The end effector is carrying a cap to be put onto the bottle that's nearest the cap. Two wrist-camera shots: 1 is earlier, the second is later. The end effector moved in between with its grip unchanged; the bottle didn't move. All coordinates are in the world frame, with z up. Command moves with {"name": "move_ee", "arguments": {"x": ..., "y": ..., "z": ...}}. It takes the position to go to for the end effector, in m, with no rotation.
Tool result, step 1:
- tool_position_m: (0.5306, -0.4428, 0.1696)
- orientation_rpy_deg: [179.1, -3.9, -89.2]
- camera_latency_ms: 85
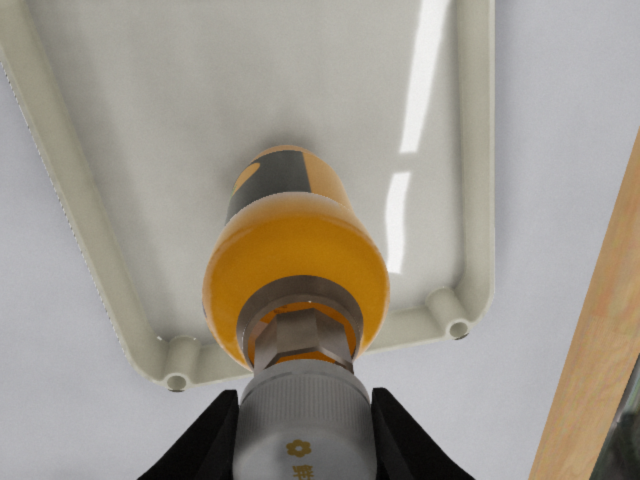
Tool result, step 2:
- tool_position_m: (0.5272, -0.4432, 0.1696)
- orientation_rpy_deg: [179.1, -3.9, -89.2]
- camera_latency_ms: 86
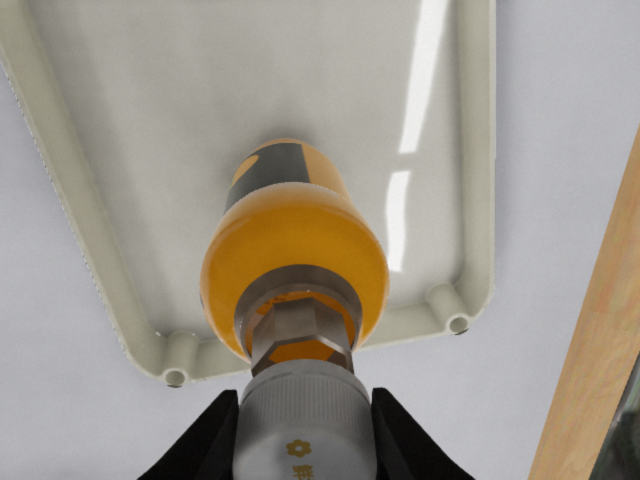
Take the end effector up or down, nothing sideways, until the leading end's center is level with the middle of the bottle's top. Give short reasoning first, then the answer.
Now at (0.5272, -0.4432, 0.1696)
Move by (0.0000, 0.0000, -0.0035)
x: 0.5272 + 0.0000 = 0.5272
y: -0.4432 + 0.0000 = -0.4432
z: 0.1696 - 0.0035 = 0.1661
=> {"name": "move_ee", "arguments": {"x": 0.5272, "y": -0.4432, "z": 0.1661}}

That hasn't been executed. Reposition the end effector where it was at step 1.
{"name": "move_ee", "arguments": {"x": 0.5306, "y": -0.4428, "z": 0.1696}}
